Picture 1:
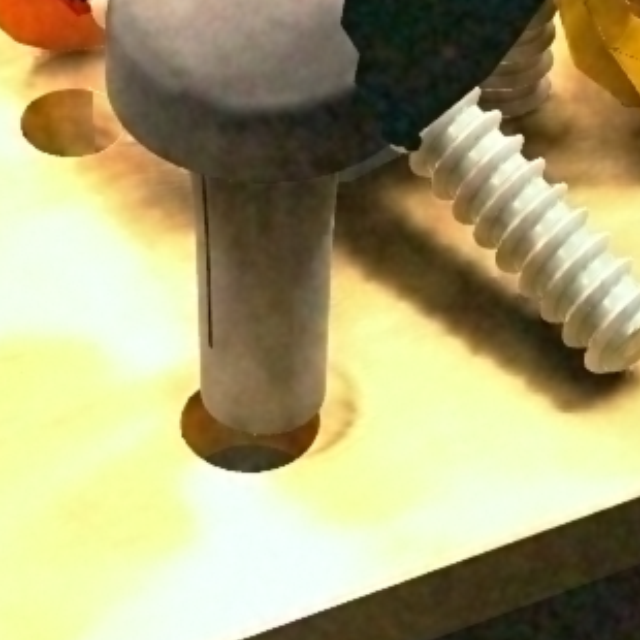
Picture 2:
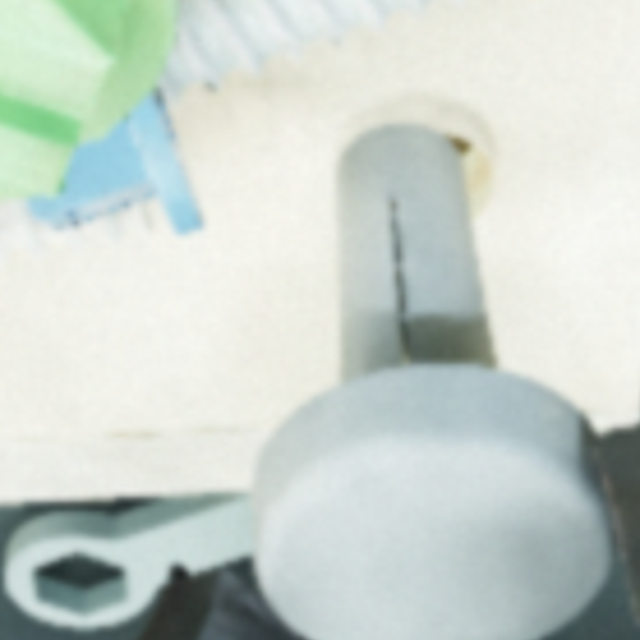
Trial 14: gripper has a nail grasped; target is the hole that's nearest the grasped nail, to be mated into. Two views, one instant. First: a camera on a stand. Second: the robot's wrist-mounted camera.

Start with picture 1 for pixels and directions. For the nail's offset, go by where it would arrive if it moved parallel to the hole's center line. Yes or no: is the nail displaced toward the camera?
No

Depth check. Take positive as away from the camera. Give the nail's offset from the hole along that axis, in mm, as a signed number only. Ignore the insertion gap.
+4.0

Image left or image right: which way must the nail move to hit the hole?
Image left
